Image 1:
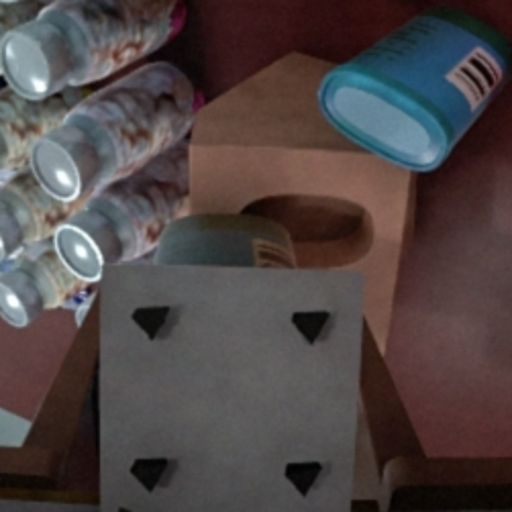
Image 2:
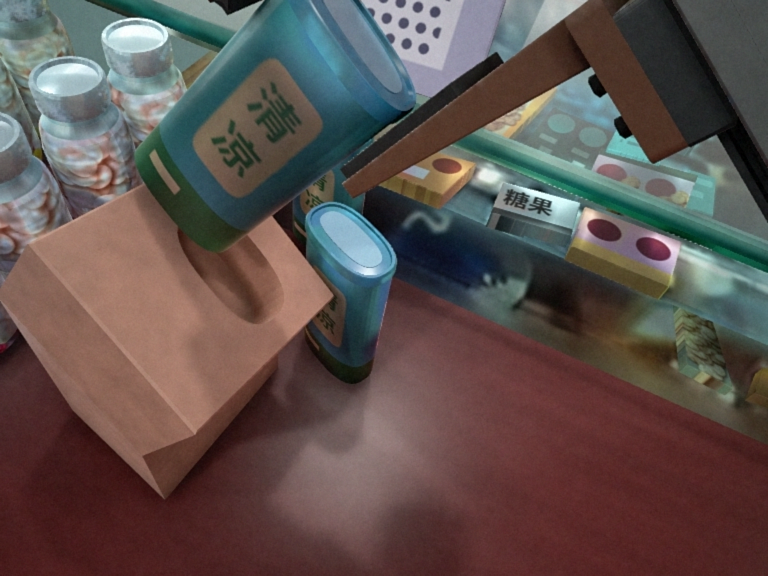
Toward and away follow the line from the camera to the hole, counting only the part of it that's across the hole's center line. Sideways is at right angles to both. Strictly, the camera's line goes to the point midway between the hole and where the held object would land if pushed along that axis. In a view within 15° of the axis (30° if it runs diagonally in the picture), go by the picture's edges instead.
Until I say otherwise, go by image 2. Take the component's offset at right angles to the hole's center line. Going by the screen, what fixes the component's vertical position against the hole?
Bring it lower

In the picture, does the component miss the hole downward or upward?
It misses upward in the picture.

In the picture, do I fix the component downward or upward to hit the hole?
Fix it downward in the picture.

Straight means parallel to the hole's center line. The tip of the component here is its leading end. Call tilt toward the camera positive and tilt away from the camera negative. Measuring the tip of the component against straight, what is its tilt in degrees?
+5.4°
